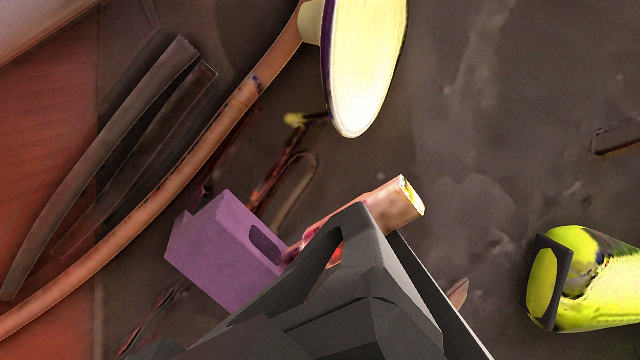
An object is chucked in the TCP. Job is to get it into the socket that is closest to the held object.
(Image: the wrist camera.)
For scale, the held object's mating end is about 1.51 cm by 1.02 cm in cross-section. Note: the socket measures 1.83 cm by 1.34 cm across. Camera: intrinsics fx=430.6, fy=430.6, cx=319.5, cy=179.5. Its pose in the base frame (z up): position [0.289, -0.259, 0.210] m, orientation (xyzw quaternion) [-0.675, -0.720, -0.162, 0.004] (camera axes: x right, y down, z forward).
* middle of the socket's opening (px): (265, 245)
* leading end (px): (292, 262)
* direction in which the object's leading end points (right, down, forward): [-0.74, 0.50, 0.45]
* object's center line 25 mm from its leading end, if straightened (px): (339, 228)
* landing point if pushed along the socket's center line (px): (288, 265)

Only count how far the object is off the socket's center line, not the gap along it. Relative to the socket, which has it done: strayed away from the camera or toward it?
away

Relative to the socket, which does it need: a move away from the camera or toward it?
toward

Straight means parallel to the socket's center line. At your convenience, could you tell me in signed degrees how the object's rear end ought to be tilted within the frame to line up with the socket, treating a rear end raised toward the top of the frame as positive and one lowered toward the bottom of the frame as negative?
+4°

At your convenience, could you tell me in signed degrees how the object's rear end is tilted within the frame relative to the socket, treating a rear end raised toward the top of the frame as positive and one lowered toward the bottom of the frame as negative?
-4°

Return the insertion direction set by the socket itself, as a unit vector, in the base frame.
[0.70, -0.66, -0.28]

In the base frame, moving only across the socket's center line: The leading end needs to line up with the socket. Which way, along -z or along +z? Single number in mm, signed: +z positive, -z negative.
0.5

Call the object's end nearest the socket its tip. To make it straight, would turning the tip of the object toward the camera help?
Yes

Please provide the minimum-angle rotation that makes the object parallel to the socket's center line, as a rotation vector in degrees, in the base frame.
[-8, -9, -1]

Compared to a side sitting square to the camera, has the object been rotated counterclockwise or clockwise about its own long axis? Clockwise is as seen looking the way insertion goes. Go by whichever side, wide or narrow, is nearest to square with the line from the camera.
counterclockwise

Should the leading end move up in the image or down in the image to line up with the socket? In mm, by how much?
12.3 mm up

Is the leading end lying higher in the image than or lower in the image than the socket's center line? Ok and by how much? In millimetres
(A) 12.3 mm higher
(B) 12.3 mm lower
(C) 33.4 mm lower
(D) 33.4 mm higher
B

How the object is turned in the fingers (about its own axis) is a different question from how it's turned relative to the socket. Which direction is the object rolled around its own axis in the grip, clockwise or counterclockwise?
clockwise

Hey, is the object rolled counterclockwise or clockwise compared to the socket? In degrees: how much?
12 degrees clockwise

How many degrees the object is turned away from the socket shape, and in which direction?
12° clockwise
